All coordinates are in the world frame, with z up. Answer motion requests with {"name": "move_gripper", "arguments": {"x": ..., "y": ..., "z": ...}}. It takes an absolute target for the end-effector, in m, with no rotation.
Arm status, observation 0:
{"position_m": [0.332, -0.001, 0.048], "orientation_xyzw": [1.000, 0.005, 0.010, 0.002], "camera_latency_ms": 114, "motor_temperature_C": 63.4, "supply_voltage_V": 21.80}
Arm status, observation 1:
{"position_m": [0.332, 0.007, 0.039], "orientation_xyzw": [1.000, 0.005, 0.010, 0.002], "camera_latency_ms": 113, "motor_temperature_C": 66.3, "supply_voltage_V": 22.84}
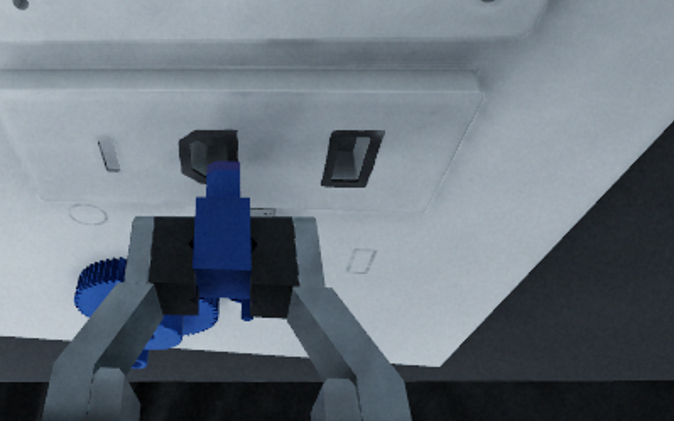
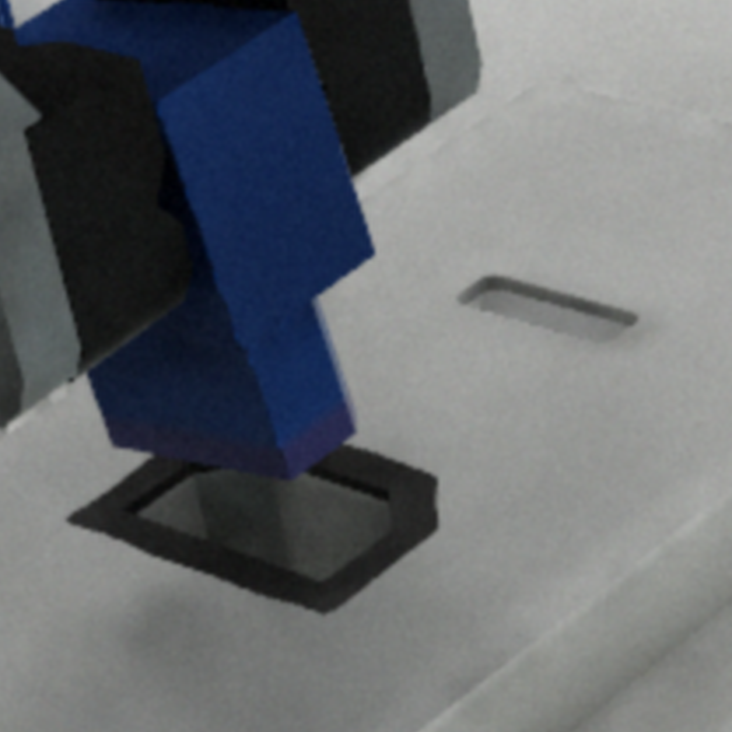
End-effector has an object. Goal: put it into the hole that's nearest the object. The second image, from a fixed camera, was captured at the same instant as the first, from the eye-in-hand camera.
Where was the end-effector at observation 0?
[0.332, -0.001, 0.048]
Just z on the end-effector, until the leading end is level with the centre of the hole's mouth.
{"name": "move_gripper", "arguments": {"x": 0.332, "y": 0.007, "z": 0.030}}
